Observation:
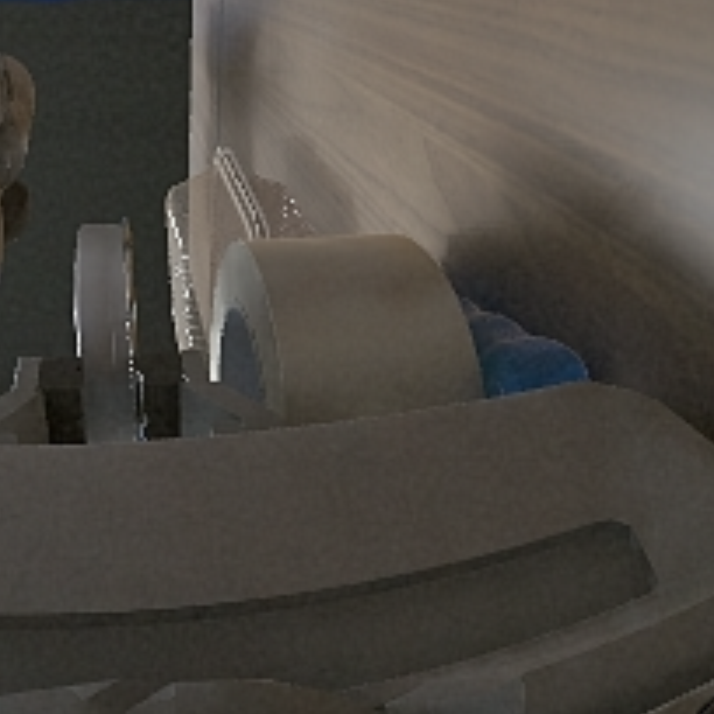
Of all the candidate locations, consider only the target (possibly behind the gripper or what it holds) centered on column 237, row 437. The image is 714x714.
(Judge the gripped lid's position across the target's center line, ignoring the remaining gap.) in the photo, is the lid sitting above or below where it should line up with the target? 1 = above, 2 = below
1
